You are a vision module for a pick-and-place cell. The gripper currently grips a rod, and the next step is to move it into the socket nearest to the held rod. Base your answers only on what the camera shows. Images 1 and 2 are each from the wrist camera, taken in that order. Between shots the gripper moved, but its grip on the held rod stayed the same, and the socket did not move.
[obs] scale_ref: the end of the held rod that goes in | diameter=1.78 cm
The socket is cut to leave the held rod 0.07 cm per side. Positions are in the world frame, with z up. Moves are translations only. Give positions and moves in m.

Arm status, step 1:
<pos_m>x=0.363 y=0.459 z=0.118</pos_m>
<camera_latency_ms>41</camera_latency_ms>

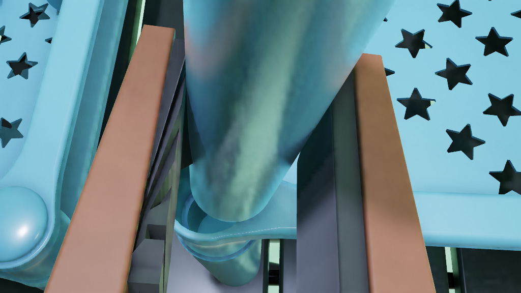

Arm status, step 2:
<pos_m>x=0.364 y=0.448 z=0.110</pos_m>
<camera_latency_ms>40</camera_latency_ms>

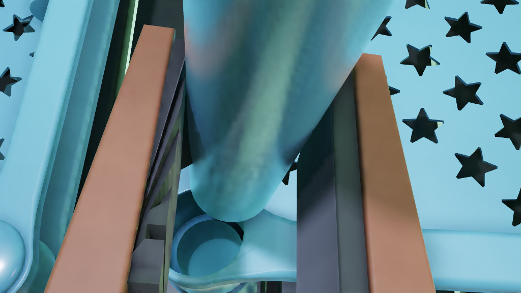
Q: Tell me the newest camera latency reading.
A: 40 ms
